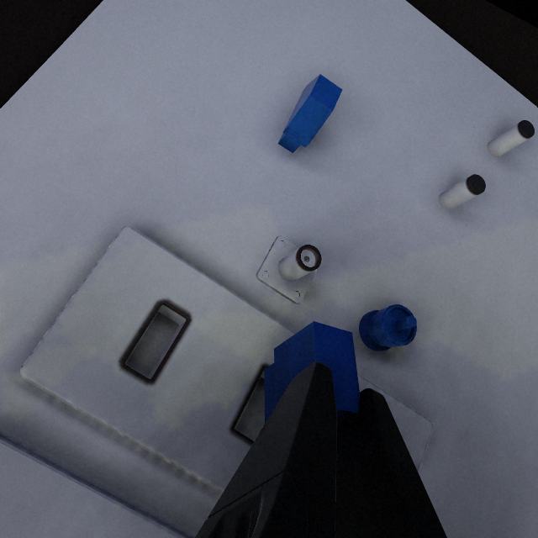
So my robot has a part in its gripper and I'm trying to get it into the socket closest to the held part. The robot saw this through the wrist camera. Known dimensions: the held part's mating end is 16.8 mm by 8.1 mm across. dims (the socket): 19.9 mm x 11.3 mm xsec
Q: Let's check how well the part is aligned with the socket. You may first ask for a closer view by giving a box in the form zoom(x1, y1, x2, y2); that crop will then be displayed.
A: zoom(180, 310, 370, 500)
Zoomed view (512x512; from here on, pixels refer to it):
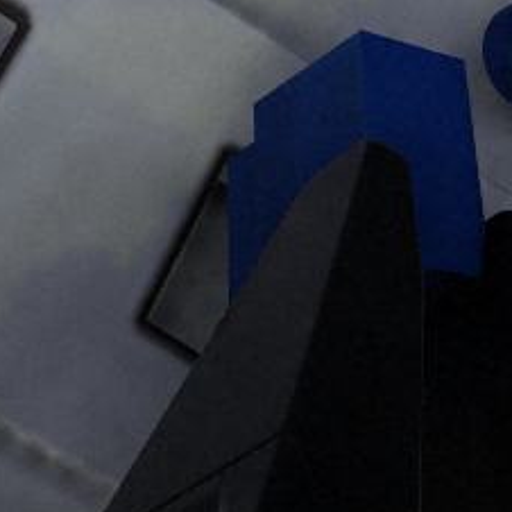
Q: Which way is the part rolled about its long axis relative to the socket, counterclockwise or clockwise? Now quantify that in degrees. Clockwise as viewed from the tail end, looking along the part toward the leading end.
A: Counterclockwise, 21°
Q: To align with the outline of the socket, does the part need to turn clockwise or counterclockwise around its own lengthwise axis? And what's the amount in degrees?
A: Clockwise, 21°
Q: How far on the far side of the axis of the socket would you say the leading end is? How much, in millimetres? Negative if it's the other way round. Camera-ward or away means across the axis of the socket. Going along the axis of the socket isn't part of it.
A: -2.0
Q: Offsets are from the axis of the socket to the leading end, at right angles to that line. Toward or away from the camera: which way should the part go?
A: Away from the camera
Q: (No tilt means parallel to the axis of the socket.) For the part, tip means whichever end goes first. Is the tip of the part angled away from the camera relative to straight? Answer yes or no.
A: no
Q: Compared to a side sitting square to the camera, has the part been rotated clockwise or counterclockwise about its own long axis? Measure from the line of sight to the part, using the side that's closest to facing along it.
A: Clockwise
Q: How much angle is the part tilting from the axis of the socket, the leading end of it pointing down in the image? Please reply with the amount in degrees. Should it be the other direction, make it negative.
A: 14
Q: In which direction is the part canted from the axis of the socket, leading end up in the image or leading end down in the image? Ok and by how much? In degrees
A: Down, 14°
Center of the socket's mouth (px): [231, 262]
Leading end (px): [261, 245]
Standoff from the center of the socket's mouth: 13.9 mm
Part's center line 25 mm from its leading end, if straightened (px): [372, 233]
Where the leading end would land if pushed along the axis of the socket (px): [213, 251]
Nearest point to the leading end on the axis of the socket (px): [281, 258]
